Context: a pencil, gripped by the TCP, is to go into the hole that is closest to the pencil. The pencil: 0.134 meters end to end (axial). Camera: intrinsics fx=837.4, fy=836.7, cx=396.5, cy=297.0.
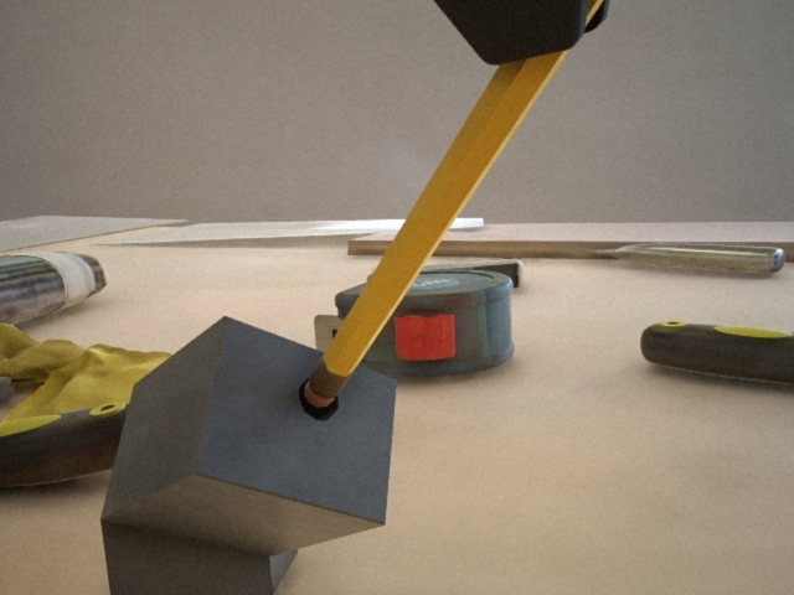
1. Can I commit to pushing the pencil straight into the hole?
Not yet. Swing the pencil's back end 17° toward the bottom of the picture and 4° to the far side, pivoting on its leading end. Then guide it straight in.

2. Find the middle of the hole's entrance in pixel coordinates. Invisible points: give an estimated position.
[319, 397]

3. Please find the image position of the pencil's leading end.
[318, 394]

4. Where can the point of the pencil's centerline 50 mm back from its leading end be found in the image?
[405, 258]

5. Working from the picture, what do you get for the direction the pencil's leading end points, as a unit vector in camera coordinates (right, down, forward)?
[-0.39, 0.59, 0.71]

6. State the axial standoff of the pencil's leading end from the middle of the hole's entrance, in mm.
1 mm

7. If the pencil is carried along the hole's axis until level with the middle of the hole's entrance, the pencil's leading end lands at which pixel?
[315, 395]

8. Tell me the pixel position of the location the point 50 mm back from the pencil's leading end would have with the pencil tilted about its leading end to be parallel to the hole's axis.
[461, 321]
